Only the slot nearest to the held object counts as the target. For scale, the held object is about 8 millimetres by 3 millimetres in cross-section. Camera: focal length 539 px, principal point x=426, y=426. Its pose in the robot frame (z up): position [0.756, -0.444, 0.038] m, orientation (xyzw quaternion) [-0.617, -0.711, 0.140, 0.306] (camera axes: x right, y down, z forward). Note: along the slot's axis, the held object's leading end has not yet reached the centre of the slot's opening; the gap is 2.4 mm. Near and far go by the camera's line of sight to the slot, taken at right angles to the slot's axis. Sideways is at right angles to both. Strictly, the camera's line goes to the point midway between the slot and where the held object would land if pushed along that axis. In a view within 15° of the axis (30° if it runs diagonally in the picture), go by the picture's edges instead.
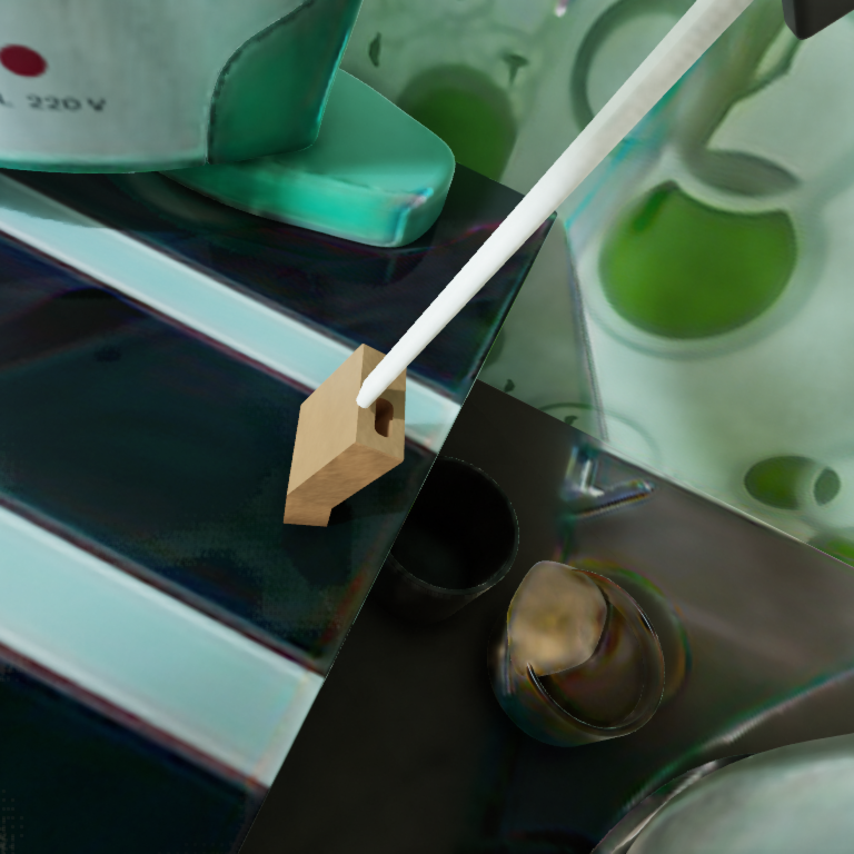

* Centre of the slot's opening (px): x=384, y=417
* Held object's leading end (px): x=366, y=393
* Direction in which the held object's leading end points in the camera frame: [-0.54, 0.46, 0.70]
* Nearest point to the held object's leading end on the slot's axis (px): x=390, y=412
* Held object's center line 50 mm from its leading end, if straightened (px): x=548, y=235
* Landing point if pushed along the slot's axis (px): x=360, y=398
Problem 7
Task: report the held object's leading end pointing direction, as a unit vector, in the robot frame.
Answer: [-0.03, -0.30, -0.95]
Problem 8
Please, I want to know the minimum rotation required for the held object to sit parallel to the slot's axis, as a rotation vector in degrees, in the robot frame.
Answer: [-5, 0, 0]
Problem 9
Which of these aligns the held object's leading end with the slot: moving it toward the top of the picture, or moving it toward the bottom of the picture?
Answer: Down
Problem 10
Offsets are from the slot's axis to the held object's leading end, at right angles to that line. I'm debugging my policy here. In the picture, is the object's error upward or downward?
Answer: Upward
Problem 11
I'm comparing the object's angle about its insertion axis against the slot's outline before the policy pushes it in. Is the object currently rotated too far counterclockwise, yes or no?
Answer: No.
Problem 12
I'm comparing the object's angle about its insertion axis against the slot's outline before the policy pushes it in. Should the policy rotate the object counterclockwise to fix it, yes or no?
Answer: Yes.
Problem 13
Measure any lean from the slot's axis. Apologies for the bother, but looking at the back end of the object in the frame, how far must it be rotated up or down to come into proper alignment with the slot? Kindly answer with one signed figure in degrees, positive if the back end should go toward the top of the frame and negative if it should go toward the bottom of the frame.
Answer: -5°
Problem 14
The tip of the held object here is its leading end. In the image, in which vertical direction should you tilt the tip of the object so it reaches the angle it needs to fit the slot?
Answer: Up
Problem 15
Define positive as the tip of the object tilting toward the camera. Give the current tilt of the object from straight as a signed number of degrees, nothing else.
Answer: -3
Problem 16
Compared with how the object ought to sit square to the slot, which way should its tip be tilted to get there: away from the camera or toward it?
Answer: Toward it
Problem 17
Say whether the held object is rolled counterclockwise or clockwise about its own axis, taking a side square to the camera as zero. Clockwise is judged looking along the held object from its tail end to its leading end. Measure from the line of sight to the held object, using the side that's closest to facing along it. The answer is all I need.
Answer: Counterclockwise
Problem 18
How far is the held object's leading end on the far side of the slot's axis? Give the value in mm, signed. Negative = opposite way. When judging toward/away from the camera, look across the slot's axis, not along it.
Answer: -1.9
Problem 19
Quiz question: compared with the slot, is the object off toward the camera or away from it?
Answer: Toward it
